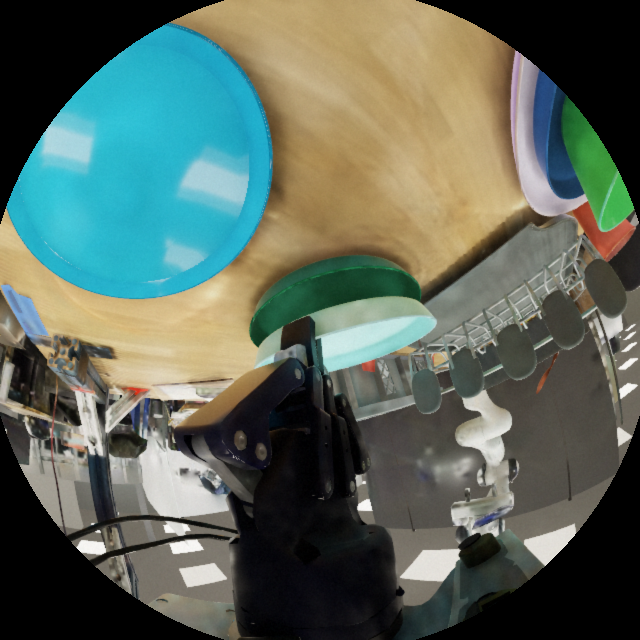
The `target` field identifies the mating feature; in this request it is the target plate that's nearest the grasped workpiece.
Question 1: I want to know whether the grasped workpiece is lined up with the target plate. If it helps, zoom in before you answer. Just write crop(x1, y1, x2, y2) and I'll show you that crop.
crop(150, 120, 500, 470)
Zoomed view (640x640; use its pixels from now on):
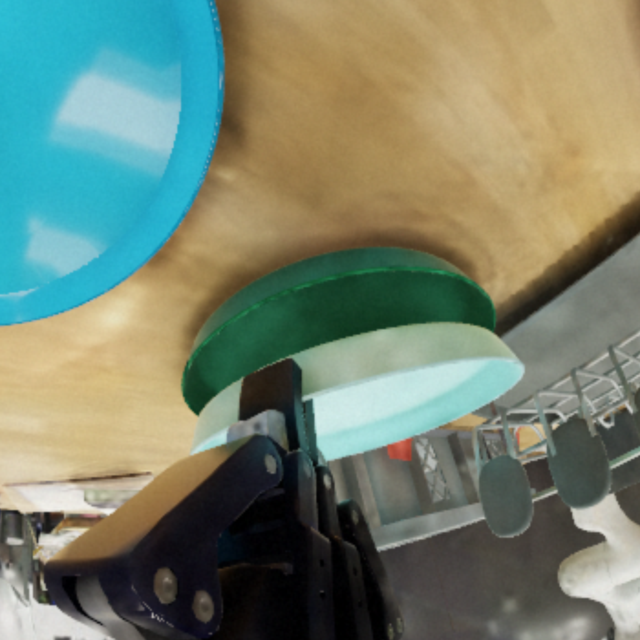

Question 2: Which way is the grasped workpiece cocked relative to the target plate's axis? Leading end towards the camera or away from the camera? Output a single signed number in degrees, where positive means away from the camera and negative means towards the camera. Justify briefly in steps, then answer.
If it were straight, the grasped workpiece would be seen about 68° from end-on
It's seen about 75° from end-on
Its back end leans 75 - 68 = 7° away from the camera, so its leading end points towards the camera
Answer: -7
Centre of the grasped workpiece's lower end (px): [351, 393]
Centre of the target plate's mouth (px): [345, 375]
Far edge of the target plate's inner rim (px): [358, 422]
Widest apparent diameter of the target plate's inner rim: 316 px
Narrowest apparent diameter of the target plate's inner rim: 143 px
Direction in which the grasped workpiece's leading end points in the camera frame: [-0.23, -0.91, 0.35]
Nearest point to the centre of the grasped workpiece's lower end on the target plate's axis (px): [350, 394]
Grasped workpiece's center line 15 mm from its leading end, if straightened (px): [358, 418]
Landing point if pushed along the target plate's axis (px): [345, 374]
